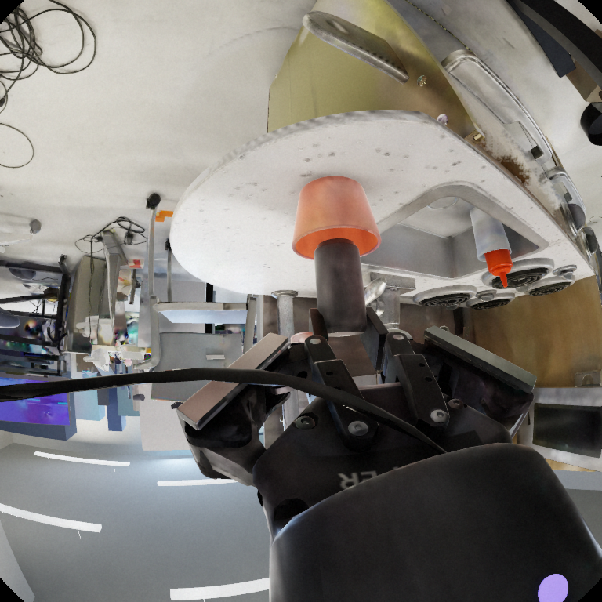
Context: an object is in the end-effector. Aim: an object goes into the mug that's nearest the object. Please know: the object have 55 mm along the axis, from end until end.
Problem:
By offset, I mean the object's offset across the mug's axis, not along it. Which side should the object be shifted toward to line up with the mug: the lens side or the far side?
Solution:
the far side
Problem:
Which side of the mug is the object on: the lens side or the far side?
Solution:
the lens side
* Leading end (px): [335, 246]
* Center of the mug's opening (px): [336, 246]
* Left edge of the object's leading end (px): [316, 248]
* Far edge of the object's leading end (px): [336, 254]
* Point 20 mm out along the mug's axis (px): [339, 276]
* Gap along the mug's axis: 1.4 mm
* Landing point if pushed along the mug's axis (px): [335, 244]
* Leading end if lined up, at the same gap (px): [337, 248]
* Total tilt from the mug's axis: 1.8°
